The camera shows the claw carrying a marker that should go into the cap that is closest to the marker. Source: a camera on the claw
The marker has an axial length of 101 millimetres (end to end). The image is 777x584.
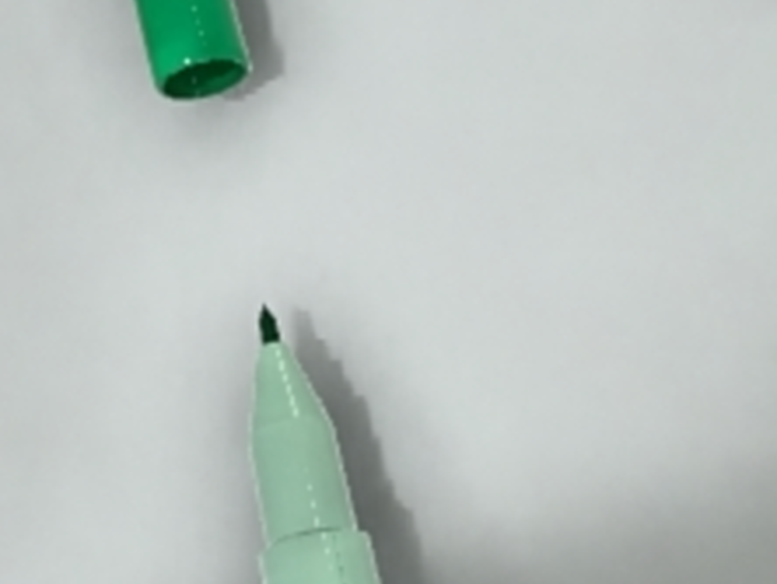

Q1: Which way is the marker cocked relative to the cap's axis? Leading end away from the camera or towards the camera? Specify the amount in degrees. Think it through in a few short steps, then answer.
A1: If it were straight, the marker would be seen about 76° from end-on
It's seen about 66° from end-on
Its rear end leans 76 - 66 = 10° towards the camera, so its leading end points away from the camera
Answer: away, 10 degrees
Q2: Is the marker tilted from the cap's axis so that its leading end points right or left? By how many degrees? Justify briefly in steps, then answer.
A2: Leading end at (263, 302)
20 mm back along its center line: (302, 494)
If it were straight, that would be at (314, 499)
The difference has a component of 10.3 px left
At about 10.58 px/mm, that's 10.3 / 10.58 = 1.0 mm
Its rear end leans asin(1.0 / 20) = 3° that way, so its leading end points right
Answer: right, 3 degrees
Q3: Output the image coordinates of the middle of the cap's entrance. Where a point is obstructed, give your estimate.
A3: (203, 79)
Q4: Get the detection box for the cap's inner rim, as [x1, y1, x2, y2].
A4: [162, 59, 244, 99]
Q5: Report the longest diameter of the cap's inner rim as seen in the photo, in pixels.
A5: 84 px
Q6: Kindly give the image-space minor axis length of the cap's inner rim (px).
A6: 34 px
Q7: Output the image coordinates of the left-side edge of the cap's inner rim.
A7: (162, 90)
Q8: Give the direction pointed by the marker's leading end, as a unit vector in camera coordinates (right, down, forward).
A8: [-0.15, -0.86, 0.49]
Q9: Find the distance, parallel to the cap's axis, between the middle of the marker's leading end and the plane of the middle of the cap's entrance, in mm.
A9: 24.9 mm
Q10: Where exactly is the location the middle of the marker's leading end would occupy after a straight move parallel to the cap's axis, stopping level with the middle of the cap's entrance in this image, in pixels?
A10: (205, 82)
